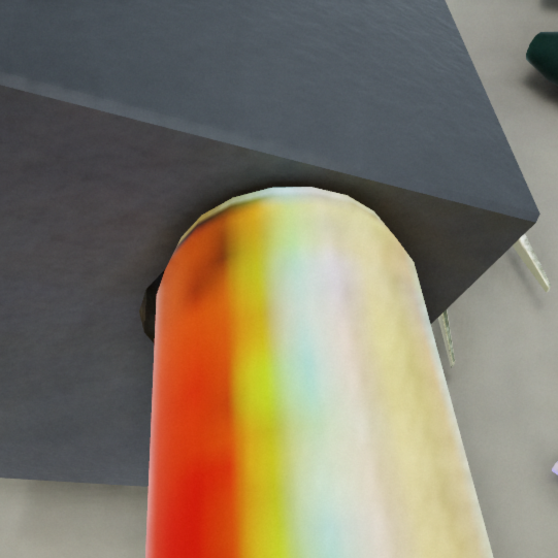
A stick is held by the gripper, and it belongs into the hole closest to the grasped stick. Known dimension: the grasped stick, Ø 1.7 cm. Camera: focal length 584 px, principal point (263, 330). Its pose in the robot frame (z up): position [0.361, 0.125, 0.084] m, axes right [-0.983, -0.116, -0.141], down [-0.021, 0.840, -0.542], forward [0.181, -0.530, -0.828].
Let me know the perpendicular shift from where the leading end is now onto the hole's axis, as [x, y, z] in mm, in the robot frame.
[2.8, 0.5, -7.0]
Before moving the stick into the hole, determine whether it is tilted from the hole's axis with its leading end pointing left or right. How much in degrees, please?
left, 0.4 deg
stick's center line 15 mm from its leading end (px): (306, 478)
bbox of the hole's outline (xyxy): [140, 240, 371, 374]
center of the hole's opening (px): (257, 318)
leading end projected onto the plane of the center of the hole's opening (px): (282, 257)
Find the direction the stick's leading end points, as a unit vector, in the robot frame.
[0.18, -0.98, 0.01]
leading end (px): (283, 268)
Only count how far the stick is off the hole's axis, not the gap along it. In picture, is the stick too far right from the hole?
Yes
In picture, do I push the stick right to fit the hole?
No
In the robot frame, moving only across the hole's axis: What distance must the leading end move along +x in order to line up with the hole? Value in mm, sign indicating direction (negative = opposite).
2.8
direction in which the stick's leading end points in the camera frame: [-0.07, -0.83, 0.55]
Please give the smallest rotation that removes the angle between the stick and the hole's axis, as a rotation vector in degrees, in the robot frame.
[0, 0, 0]
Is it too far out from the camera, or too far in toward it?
Too far in toward the camera, 7.2 mm.
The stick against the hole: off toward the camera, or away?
toward the camera
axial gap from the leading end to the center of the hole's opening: 1.0 mm
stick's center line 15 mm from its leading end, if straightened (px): (304, 477)
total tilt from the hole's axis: 0.6 deg
